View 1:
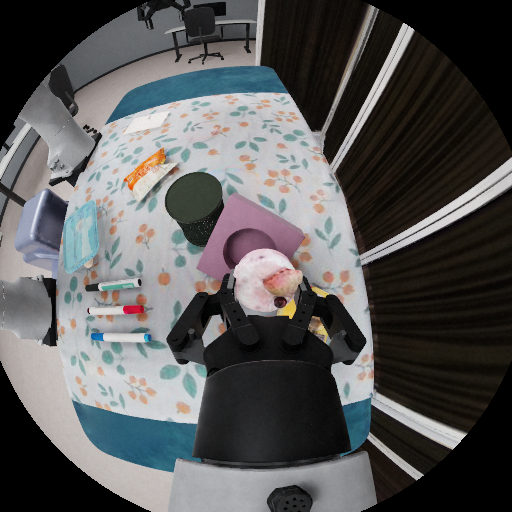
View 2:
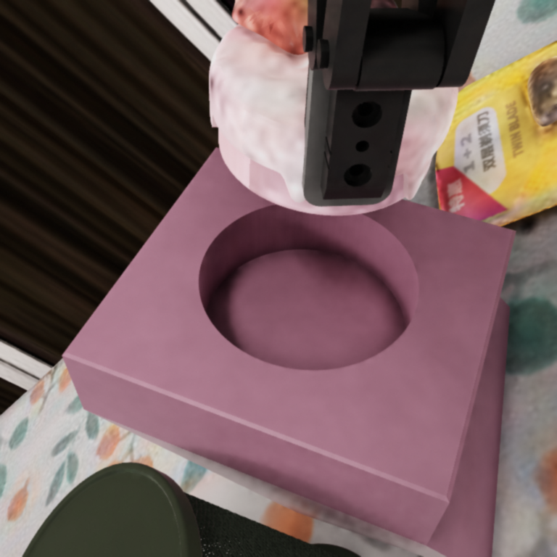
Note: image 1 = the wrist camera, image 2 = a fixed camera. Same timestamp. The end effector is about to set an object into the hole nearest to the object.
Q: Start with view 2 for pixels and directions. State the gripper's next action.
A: Swing the object's back end 2° left, pivoting on its leading end. Shift the object 0.14 cm left and 2.07 cm towards the camera. Then slide it straight in.
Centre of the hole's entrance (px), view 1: [249, 254]
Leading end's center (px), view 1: [265, 273]
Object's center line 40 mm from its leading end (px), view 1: [264, 296]
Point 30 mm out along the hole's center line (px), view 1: [247, 265]
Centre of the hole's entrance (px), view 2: [308, 277]
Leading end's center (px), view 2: [324, 146]
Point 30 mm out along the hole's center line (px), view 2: [314, 207]
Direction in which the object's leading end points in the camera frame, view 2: [-0.06, 0.66, 0.75]
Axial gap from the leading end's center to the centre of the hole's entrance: 3.53 cm
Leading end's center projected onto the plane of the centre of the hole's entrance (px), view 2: [316, 230]
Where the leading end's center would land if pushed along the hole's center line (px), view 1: [265, 259]
